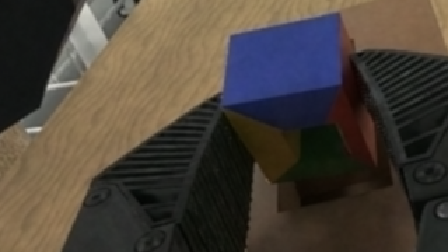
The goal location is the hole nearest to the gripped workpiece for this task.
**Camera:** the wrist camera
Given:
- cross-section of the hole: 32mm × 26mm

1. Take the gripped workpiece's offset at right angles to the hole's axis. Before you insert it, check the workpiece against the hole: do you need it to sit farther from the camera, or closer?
Closer
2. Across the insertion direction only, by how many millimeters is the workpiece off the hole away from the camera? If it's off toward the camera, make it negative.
+5 mm
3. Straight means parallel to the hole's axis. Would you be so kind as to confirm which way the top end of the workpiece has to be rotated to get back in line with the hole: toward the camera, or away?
Away
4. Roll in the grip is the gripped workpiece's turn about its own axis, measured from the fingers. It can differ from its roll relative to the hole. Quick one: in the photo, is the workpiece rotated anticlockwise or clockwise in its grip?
It's rotated clockwise in its grip.
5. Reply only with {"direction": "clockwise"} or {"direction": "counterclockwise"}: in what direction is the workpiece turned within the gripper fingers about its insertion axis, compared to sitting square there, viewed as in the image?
{"direction": "clockwise"}
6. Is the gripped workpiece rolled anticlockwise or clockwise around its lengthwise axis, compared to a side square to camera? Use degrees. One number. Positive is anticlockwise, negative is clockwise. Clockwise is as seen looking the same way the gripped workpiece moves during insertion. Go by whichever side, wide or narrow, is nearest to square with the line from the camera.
-21.4
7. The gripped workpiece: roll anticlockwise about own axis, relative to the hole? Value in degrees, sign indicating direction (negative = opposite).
-6.0
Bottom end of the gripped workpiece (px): [322, 140]
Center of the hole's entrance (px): [331, 165]
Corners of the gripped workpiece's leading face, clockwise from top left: [273, 115], [372, 97], [377, 168], [269, 185]
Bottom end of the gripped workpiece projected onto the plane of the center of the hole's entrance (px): [328, 155]
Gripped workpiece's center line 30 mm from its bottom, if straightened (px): [289, 55]
